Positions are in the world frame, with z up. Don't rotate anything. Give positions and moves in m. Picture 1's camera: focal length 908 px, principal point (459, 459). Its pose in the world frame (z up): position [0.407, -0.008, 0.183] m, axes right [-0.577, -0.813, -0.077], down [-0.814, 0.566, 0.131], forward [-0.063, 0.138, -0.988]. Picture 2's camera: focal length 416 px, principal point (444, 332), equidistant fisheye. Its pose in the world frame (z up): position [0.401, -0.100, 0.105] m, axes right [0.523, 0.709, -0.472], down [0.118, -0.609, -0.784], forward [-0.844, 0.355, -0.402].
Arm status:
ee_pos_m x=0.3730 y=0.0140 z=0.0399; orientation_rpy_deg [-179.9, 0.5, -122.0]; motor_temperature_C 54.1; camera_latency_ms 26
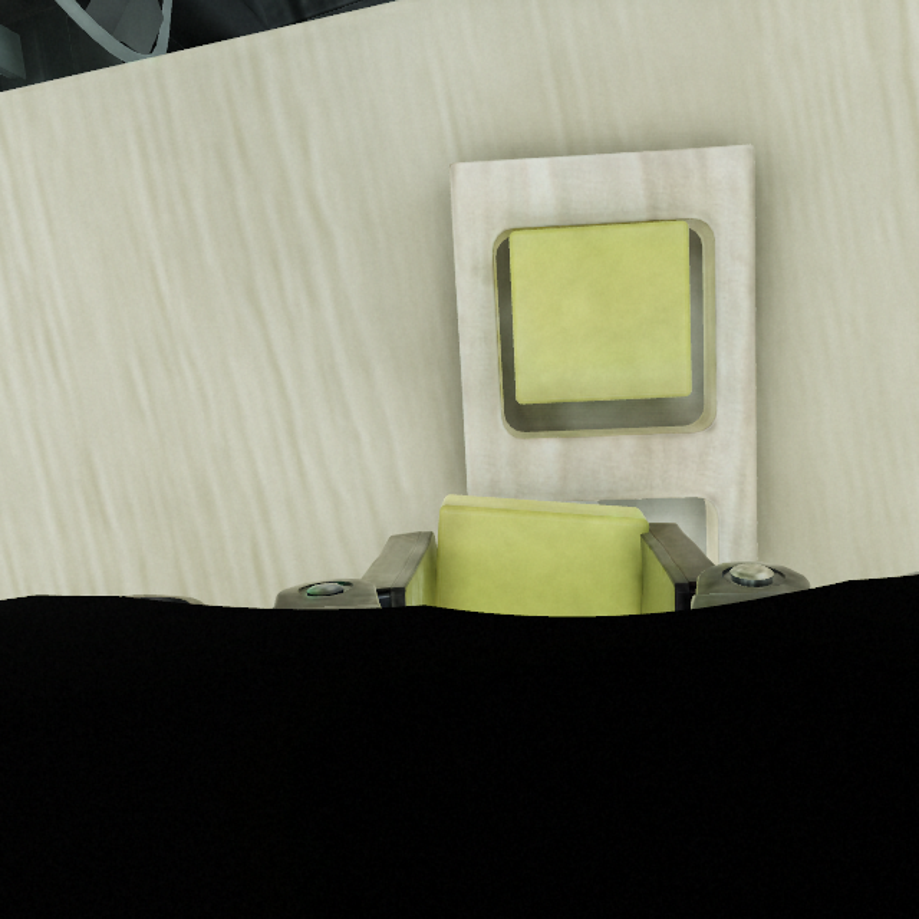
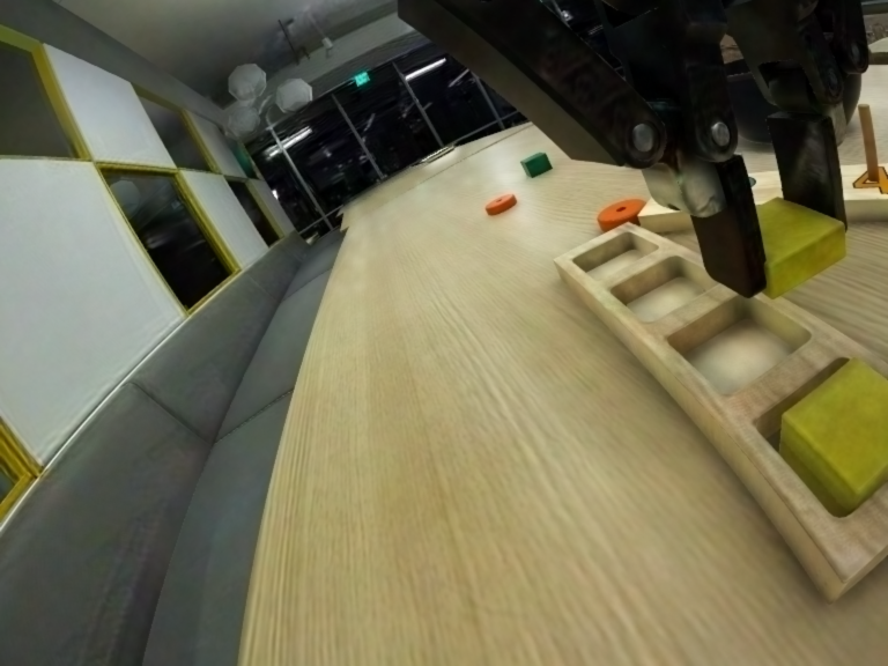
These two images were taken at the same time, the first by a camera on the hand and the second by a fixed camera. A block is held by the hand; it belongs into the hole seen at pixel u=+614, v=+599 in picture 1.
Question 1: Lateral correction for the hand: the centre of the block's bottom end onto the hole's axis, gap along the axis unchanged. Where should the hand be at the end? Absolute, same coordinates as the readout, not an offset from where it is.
x=0.3578 y=0.0062 z=0.0399
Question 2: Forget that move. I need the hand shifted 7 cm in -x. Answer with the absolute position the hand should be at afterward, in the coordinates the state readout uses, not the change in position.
x=0.3030 y=0.0140 z=0.0399
